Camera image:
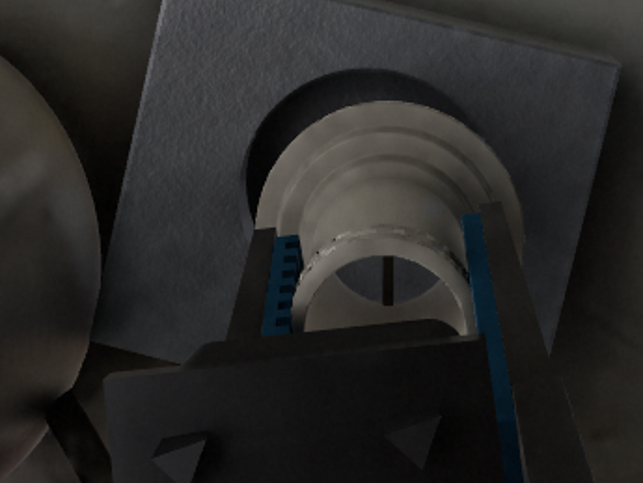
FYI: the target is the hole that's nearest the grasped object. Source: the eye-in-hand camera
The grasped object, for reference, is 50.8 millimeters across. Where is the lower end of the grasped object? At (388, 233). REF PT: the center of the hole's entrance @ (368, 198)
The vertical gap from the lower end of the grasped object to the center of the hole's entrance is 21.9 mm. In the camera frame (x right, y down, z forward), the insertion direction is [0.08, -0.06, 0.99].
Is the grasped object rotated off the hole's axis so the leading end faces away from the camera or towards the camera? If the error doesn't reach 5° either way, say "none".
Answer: none

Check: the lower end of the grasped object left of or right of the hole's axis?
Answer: right

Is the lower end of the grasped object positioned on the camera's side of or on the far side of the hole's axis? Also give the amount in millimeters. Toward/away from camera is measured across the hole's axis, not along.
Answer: 0.5 mm to the far side
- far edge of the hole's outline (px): (355, 325)
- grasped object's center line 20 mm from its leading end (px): (387, 265)
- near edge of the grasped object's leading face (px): (402, 101)
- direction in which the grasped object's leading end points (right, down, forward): [0.08, -0.04, 1.00]
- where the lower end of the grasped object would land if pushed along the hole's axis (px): (390, 202)
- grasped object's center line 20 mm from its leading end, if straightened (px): (386, 266)
